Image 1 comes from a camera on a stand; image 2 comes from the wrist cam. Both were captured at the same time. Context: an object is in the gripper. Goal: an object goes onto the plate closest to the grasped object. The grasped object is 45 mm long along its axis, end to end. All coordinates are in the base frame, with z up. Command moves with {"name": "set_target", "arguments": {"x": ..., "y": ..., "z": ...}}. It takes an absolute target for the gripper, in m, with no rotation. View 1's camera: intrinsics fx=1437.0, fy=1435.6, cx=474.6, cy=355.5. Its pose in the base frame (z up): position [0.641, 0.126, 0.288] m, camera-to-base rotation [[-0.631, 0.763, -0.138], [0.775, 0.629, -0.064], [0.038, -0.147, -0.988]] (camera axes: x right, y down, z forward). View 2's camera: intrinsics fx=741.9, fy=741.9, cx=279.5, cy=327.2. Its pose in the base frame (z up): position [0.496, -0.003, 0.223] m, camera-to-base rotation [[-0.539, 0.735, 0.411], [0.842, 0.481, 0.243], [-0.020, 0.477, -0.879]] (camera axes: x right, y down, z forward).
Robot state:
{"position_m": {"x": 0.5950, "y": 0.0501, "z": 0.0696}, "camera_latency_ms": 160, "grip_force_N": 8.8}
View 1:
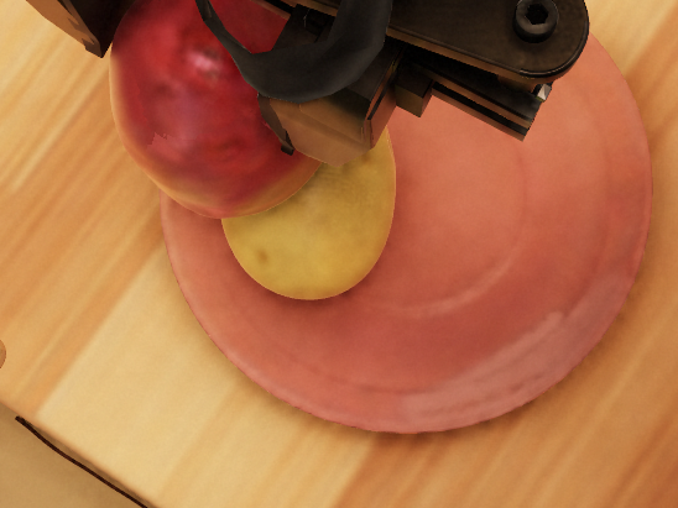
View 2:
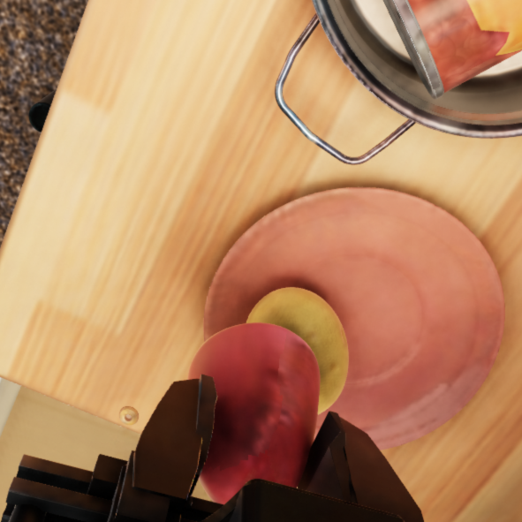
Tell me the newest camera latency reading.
160 ms
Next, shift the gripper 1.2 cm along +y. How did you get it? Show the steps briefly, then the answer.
Now at {"x": 0.5950, "y": 0.0501, "z": 0.0696}
Move by {"x": 0.0000, "y": 0.0120, "z": 0.0000}
x: 0.5950 + 0.0000 = 0.5950
y: 0.0501 + 0.0120 = 0.0621
z: 0.0696 + 0.0000 = 0.0696
Final answer: {"name": "set_target", "arguments": {"x": 0.5950, "y": 0.0621, "z": 0.0696}}
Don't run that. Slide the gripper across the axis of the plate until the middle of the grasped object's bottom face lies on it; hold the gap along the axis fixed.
{"name": "set_target", "arguments": {"x": 0.5808, "y": 0.0765, "z": 0.0696}}
